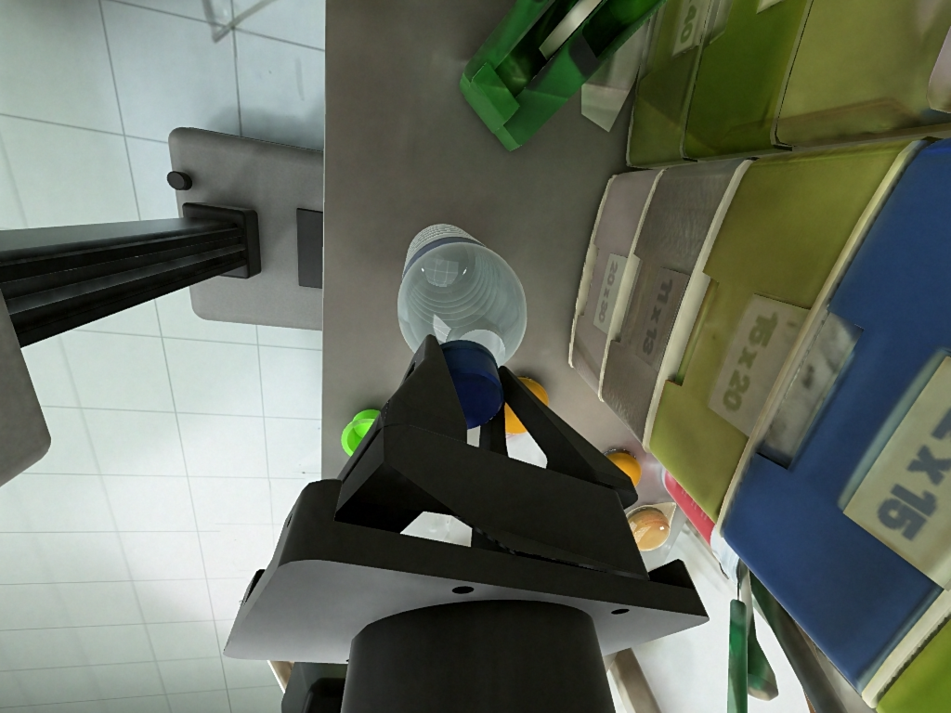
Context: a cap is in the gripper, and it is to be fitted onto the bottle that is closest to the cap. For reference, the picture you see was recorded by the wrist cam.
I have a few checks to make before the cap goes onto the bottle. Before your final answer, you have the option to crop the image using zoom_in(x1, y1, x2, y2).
zoom_in(350, 300, 520, 470)
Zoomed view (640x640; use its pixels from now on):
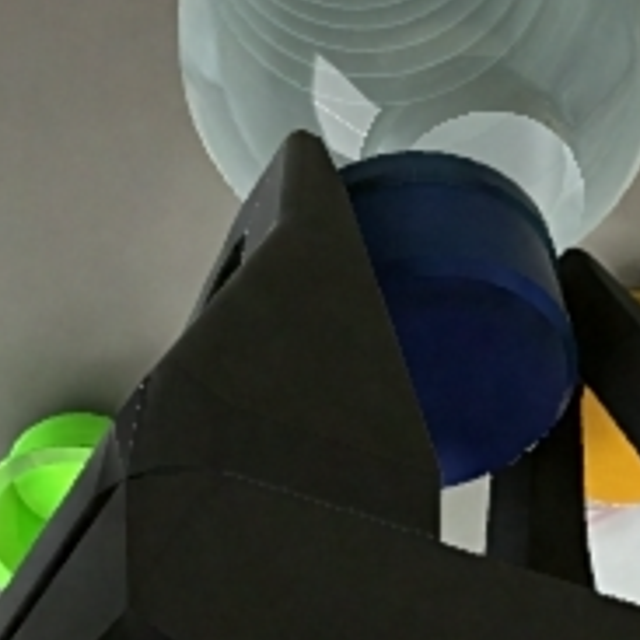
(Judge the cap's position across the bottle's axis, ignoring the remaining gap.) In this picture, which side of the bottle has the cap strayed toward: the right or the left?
It has strayed toward the left.
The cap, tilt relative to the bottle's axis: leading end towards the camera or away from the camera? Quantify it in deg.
10.6 degrees towards
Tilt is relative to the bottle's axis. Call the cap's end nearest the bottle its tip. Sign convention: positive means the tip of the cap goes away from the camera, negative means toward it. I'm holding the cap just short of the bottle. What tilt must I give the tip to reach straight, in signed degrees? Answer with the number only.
10.6
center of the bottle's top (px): (486, 205)
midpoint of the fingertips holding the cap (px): (420, 228)
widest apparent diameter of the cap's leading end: 297 px
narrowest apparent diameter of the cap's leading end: 236 px
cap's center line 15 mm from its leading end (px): (422, 359)
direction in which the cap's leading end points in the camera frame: [-0.14, -0.56, 0.82]
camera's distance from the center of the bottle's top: 17.8 cm
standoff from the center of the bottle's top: 0.017 m
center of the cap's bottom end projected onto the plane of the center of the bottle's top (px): (395, 221)
